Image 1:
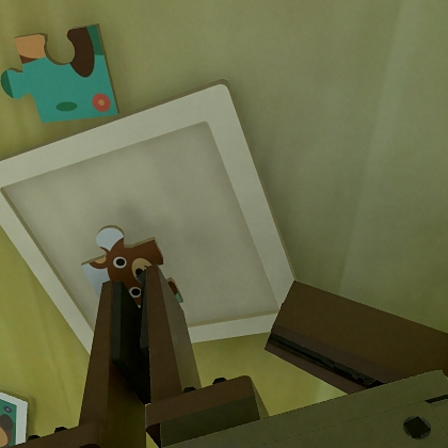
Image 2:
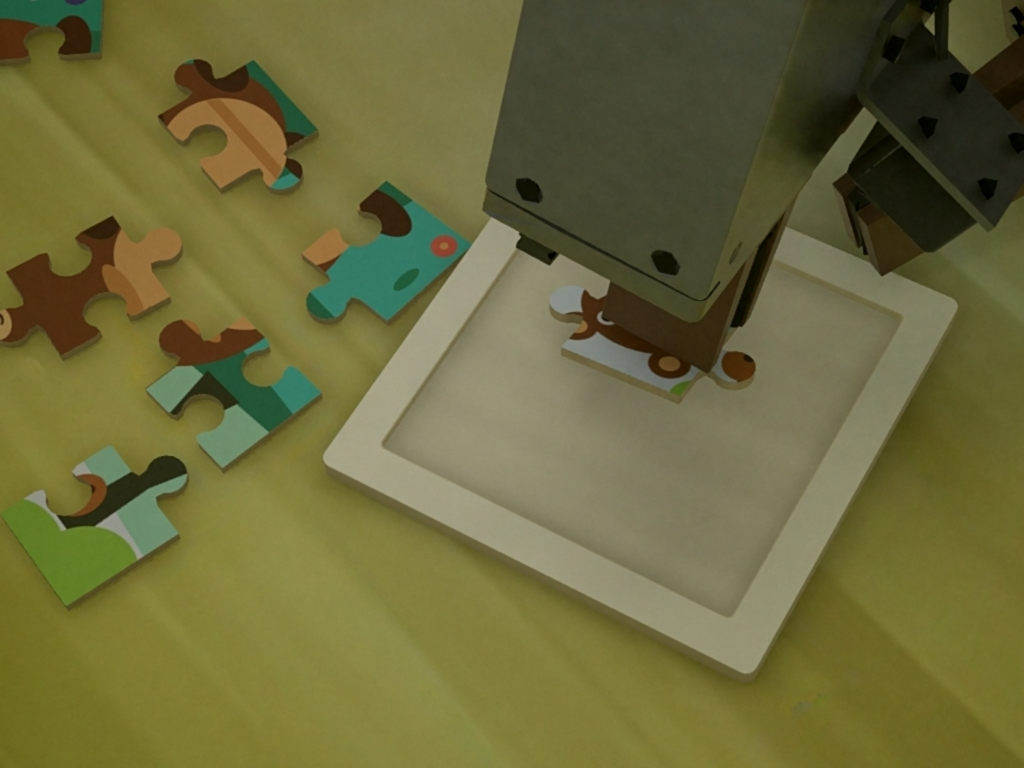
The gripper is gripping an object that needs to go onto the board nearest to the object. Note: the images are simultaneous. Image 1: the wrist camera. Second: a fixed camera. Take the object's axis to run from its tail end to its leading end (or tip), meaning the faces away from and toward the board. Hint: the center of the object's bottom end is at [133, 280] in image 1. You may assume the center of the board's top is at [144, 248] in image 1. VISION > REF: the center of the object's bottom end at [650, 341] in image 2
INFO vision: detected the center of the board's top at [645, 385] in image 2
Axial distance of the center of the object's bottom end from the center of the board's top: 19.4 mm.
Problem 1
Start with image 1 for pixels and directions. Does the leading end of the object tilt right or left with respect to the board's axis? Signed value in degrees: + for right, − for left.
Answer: -8
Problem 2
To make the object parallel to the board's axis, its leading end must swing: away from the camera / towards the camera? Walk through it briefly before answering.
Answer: If it were straight, the object would be seen about 44° from end-on
It's seen about 32° from end-on
Its tail end leans 44 - 32 = 12° towards the camera, so its leading end points away from the camera
Answer: towards
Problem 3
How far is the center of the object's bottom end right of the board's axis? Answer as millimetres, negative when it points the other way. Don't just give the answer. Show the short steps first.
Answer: Leading end at [133, 280], board at [144, 248]
Gap along the axis ≈ 19.4 mm
Pushed straight on, it lands at [145, 250]
Its miss has a component of 1.6 px right
Scale that way ≈ 2.44 px/mm
Offset = 1.6 / 2.44 = 0.7 mm
Answer: 0.7
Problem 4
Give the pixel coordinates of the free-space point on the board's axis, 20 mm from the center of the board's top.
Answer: [131, 280]
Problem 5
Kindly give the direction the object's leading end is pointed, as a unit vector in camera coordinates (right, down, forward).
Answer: [0.00, -0.46, 0.89]
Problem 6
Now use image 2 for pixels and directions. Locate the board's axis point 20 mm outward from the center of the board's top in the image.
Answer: [646, 338]
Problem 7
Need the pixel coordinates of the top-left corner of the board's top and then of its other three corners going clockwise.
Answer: [570, 175], [904, 321], [730, 625], [379, 451]
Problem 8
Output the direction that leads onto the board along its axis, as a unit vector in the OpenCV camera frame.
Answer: [0.04, 0.53, 0.85]
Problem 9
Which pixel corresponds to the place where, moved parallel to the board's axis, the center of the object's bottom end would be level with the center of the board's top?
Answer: [648, 387]
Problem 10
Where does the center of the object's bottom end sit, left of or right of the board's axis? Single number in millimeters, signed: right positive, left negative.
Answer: 0.9
